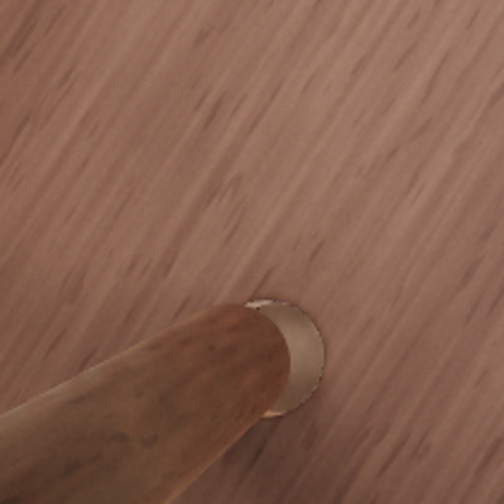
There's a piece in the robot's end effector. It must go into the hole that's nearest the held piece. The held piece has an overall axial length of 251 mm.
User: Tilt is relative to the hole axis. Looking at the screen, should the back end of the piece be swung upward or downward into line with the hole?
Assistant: upward
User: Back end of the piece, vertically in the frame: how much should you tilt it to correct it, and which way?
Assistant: 6°, up
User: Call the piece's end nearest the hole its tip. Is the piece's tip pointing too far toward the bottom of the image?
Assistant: No
